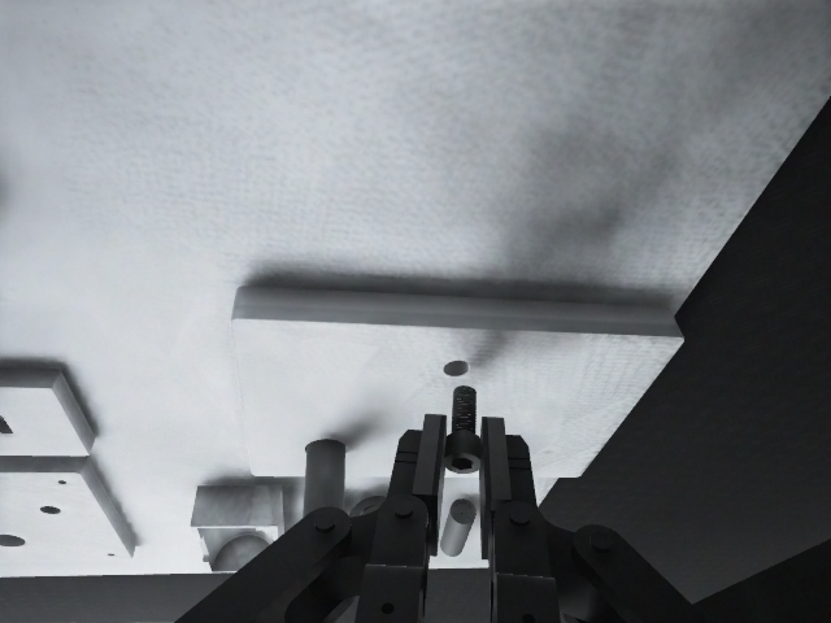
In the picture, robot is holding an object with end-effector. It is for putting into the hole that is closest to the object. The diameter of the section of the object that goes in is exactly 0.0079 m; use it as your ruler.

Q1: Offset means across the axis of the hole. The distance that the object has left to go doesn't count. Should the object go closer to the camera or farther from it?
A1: Closer
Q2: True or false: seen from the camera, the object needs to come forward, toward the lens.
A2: True
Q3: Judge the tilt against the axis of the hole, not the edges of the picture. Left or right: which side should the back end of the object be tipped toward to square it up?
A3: Right
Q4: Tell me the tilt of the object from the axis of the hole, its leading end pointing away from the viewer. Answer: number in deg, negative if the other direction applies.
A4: 5
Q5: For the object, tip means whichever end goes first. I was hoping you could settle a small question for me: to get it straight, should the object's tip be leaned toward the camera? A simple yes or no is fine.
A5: Yes
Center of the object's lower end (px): (464, 391)
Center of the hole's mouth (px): (456, 368)
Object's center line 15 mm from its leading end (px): (463, 428)
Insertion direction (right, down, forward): [-0.06, -0.75, 0.66]
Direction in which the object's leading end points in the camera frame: [0.08, -0.70, 0.71]
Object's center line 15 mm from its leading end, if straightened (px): (470, 430)
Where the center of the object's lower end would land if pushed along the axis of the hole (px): (461, 372)
